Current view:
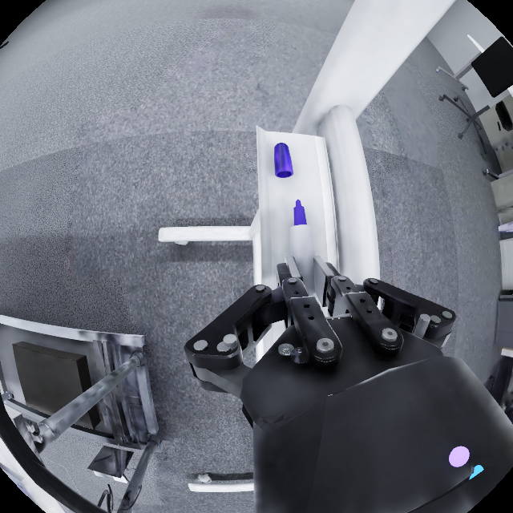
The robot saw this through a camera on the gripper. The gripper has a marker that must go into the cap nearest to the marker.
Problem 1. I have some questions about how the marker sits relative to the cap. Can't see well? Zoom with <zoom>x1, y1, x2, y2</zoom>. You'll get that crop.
<zoom>260, 140, 370, 250</zoom>
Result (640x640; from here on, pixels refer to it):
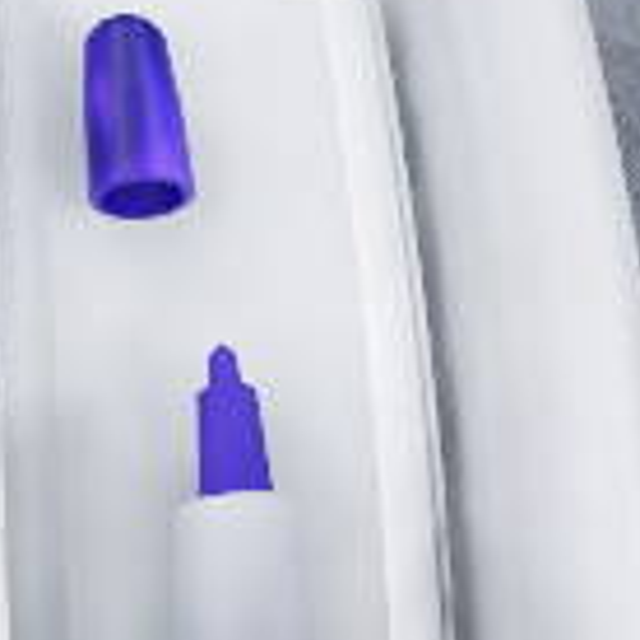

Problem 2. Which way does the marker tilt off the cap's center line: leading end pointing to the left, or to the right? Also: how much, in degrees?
0.2 degrees left
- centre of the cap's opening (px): (142,198)
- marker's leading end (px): (220,341)
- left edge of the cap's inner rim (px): (100,203)

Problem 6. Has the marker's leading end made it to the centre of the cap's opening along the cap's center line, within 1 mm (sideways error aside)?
no
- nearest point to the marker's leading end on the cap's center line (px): (157,354)
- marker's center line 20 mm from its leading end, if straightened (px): (235,488)
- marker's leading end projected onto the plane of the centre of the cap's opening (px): (202,183)
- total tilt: 0.8 degrees
